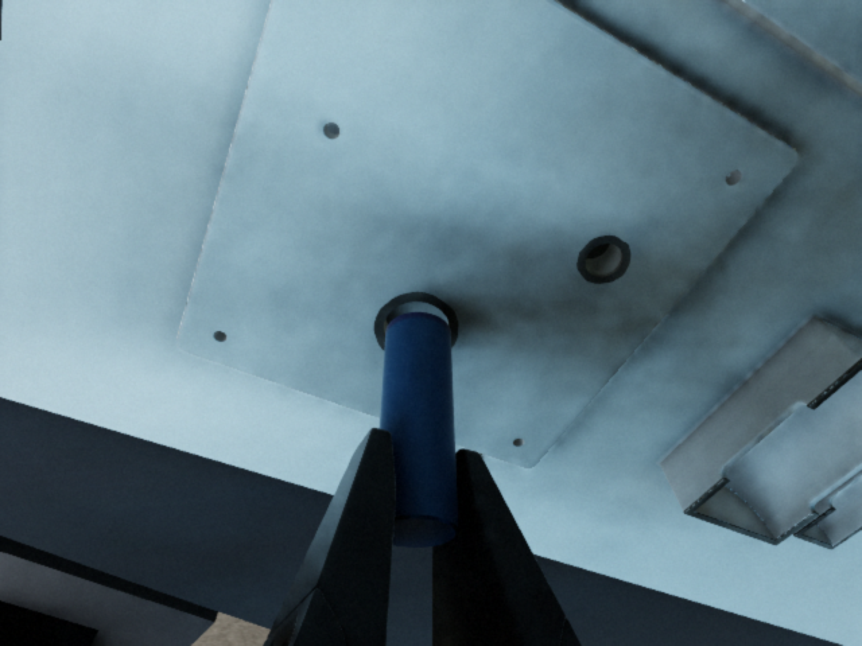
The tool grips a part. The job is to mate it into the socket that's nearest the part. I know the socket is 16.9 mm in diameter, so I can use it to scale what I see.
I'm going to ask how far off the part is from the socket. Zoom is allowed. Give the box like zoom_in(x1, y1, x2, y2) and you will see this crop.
zoom_in(180, 180, 600, 600)
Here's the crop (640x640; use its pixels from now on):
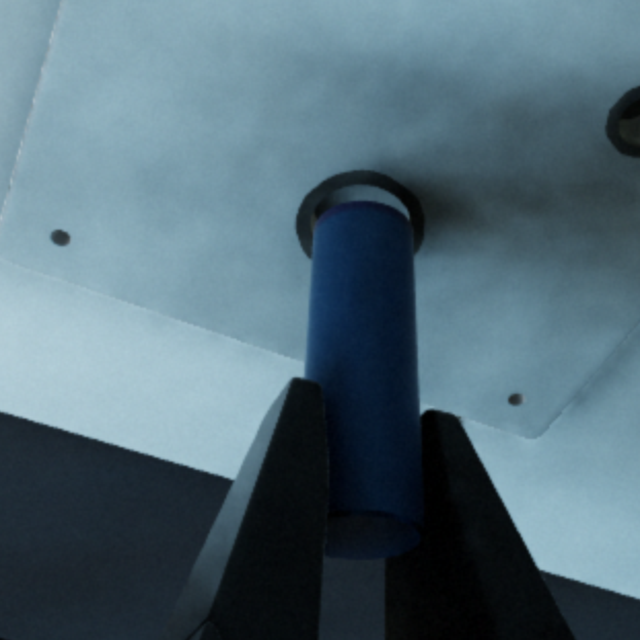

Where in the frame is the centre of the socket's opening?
(360, 228)

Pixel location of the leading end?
(363, 231)

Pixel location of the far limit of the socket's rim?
(360, 269)

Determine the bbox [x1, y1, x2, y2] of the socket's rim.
[310, 185, 410, 268]

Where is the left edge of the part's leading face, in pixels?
(313, 230)

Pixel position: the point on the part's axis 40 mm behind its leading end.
(359, 467)

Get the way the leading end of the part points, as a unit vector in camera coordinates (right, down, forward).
[0.00, -0.75, 0.66]

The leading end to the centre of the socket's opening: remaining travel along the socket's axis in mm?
5.1 mm

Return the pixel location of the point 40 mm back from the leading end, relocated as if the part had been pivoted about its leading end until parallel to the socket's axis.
(362, 418)

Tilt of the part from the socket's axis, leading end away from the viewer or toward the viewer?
Toward

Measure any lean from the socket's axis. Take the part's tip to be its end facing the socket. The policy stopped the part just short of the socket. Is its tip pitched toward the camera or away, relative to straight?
Its tip is pitched toward the camera.

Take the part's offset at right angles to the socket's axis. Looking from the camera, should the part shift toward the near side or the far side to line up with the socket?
Far side

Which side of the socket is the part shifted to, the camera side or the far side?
The camera side, 2.8 mm.
